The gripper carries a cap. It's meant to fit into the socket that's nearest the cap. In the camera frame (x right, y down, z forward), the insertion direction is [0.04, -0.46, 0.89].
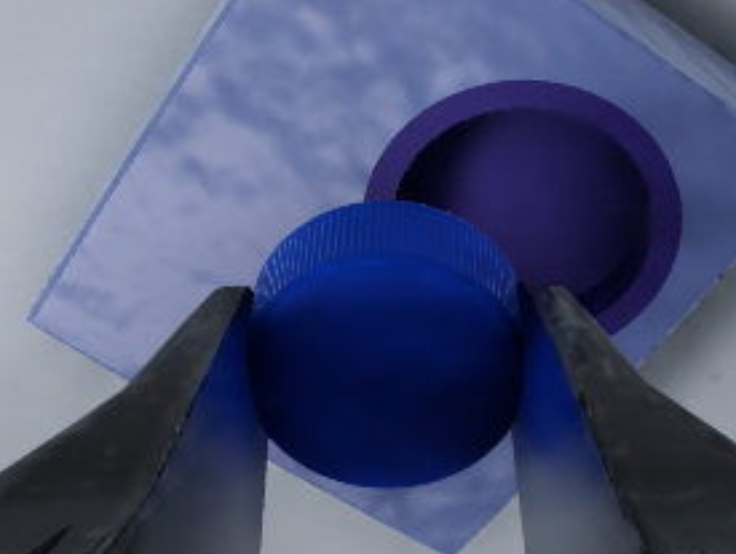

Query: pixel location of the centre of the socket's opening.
[522, 228]
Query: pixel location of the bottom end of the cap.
[387, 320]
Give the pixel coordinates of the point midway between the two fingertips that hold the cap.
[383, 283]
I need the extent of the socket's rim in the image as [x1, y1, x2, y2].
[391, 108, 652, 337]
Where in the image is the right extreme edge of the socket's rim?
[652, 232]
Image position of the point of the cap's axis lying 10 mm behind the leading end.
[386, 371]
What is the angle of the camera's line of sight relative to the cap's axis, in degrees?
33
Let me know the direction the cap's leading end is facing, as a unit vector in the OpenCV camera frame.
[-0.01, -0.45, 0.89]
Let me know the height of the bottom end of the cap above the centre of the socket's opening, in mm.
23.2
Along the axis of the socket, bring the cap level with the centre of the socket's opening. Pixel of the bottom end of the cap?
[399, 220]
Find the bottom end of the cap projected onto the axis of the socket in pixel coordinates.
[526, 328]
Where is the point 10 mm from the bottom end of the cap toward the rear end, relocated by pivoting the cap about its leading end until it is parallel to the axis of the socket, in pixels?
[380, 372]
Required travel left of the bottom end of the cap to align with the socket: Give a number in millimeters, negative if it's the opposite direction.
-15.6
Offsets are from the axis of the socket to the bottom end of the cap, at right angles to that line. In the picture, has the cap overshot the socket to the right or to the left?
It has overshot to the left.
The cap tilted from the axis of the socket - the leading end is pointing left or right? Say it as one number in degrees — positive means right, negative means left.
-3
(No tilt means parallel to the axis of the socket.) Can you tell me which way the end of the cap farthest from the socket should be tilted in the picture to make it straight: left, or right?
Left
